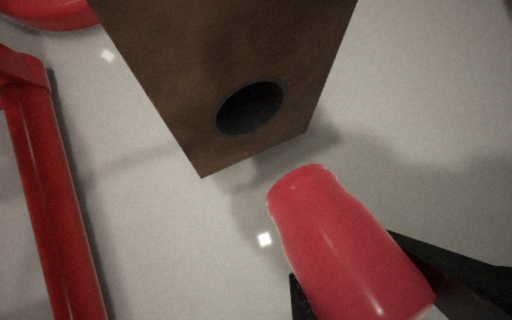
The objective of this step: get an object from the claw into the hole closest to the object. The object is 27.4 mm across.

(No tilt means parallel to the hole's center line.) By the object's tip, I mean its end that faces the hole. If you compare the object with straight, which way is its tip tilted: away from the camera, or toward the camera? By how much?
Away from the camera, 14 degrees
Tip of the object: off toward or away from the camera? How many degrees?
Away, 14°
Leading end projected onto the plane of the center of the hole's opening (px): (252, 113)
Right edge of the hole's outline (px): (283, 91)
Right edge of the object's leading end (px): (326, 169)
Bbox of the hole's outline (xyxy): [215, 81, 283, 135]
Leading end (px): (296, 187)
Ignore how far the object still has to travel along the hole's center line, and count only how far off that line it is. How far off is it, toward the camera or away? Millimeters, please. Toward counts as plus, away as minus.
-2 mm
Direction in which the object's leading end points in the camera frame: [-0.40, -0.70, 0.59]
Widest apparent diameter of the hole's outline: 76 px
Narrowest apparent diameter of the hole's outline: 42 px
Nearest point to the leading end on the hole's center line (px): (295, 187)
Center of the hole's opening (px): (250, 111)
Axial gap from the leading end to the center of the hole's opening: 34 mm
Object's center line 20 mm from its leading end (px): (331, 241)
